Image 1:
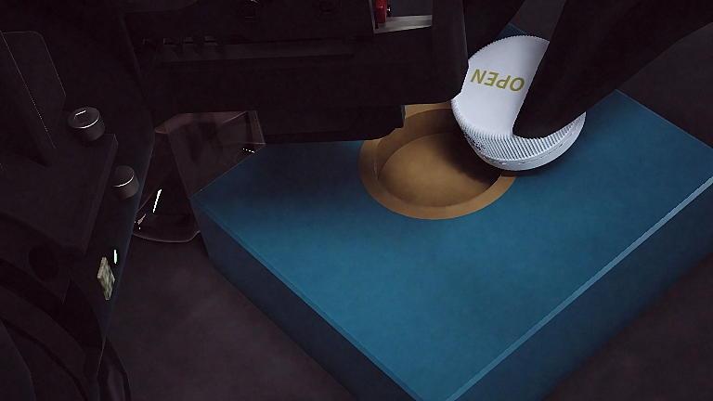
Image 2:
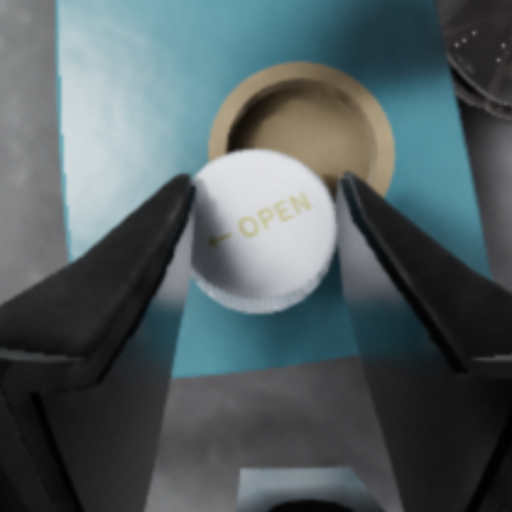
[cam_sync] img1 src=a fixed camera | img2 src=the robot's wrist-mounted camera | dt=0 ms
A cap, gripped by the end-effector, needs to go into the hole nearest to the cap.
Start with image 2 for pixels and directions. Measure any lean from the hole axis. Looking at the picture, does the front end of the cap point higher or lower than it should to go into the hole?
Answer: lower
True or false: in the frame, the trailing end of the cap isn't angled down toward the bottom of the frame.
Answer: True
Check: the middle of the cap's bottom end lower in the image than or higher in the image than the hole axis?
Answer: lower
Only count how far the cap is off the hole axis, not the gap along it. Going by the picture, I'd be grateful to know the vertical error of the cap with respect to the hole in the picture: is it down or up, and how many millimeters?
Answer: Down, 20.3 mm
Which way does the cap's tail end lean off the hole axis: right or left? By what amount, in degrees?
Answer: right, 0.5°
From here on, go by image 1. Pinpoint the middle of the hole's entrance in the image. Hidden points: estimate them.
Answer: (439, 156)
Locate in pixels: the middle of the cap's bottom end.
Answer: (526, 118)
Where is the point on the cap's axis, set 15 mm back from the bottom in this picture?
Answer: (509, 84)
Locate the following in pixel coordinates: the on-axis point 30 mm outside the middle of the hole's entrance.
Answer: (427, 69)
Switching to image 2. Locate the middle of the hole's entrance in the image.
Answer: (302, 151)
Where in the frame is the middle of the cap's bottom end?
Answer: (257, 242)
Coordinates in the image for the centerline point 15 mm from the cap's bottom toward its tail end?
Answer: (257, 220)
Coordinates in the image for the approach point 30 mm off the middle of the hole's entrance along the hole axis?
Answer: (313, 129)
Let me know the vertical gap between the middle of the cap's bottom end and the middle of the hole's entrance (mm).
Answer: 7.8 mm
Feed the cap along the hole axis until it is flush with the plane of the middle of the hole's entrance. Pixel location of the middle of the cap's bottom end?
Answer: (257, 242)
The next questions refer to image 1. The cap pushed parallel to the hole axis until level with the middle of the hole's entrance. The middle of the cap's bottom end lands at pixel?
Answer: (527, 140)
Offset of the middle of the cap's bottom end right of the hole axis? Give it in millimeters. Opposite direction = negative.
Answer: 22.2
